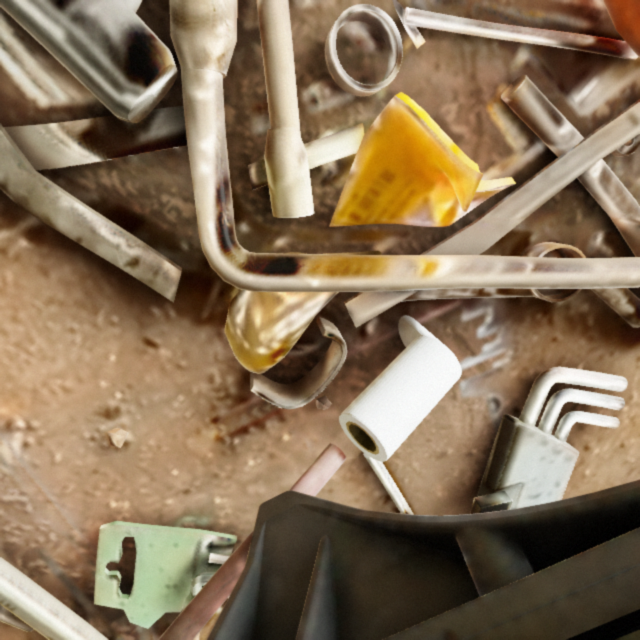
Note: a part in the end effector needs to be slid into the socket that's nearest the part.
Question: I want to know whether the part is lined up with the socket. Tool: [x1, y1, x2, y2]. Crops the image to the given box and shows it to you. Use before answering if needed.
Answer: [280, 350, 410, 480]
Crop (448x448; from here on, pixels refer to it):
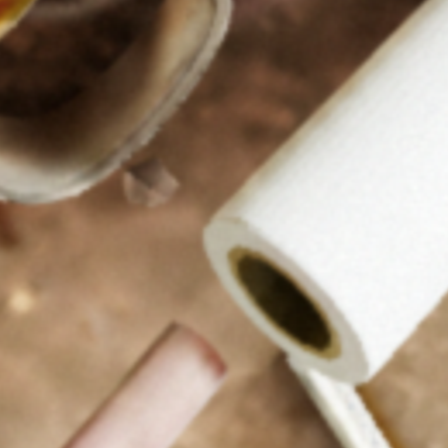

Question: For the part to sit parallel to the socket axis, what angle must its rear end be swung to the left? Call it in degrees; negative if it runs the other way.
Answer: 3

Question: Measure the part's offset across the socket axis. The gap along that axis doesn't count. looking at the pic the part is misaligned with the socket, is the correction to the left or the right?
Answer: to the right

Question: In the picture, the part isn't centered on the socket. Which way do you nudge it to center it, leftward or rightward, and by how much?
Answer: Rightward, 3.1 mm

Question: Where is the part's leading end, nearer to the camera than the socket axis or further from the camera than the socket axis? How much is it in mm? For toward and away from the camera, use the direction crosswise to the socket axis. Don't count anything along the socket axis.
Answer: 0.2 mm nearer

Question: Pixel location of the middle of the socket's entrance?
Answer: [283, 303]

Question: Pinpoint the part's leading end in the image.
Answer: [197, 349]

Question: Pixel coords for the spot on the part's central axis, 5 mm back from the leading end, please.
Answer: [166, 386]

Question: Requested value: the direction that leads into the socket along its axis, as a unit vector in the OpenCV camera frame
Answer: [0.68, -0.59, 0.43]

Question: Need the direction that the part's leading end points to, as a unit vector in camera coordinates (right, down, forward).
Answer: [0.64, -0.60, 0.48]

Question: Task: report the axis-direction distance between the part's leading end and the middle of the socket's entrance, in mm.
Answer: 10.1

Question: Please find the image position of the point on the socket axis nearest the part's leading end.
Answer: [219, 372]

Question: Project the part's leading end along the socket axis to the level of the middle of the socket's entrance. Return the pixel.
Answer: [262, 281]
